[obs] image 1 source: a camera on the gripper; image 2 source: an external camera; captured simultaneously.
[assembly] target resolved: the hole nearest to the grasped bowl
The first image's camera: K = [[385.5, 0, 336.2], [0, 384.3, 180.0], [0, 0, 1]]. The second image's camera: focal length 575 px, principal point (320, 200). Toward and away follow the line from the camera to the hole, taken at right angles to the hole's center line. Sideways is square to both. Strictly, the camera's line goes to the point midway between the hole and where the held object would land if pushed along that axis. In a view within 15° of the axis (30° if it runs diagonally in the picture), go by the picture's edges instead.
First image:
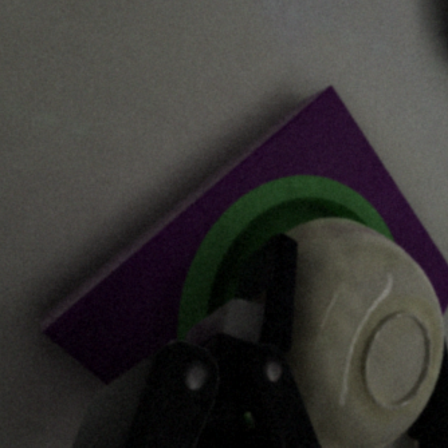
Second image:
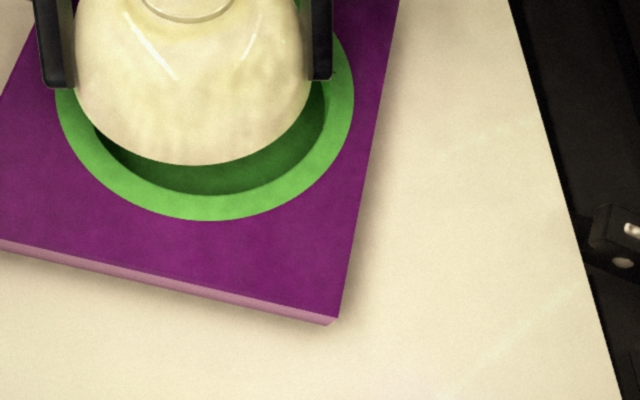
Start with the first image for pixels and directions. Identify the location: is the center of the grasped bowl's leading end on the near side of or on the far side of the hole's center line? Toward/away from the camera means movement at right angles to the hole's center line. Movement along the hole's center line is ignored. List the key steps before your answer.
The first image: leading end at (330, 324), hole at (316, 307)
The second image: leading end at (195, 64), hole at (210, 82)
Let g be the gap along the axis, d the offset away from the first image's camera, and s the offset downward in the first image
s ≈ 4.8 mm
In the first image it looks 6.5 mm out along the axis: 0.59 g + 0.8 d - 0.02 s = 6.5
In the second image it looks -4.9 mm across the axis (right is positive): -0.98 d - 0.19 s = -4.9
Solving: g = 5.7 mm, d = 4.1 mm
So: far side

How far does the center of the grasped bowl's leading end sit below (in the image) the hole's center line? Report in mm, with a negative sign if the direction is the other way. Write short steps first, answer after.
Leading end at (330, 324), hole at (316, 307)
Gap along the axis ≈ 5.6 mm
Pushed straight in, it lands at (321, 322)
Its miss has a component of 13.1 px toward the bottom of the picture
Scale that way ≈ 2.71 px/mm
Offset = 13.1 / 2.71 = 4.8 mm
So: +4.8

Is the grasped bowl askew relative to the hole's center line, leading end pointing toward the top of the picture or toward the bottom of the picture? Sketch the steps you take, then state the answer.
Leading end at (330, 324)
30 mm back along its center line: (384, 350)
If it were straight, that would be at (387, 340)
The difference has a component of 10.5 px toward the bottom of the picture
At about 3.37 px/mm, that's 10.5 / 3.37 = 3.1 mm
Its rear end leans asin(3.1 / 30) = 6° that way, so its leading end points toward the top of the picture
So: up
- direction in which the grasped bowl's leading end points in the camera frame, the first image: [-0.59, 0.03, 0.81]
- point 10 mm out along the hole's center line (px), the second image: (209, 67)
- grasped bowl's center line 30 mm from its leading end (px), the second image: (189, 1)
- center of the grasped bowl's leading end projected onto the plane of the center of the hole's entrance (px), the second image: (196, 72)
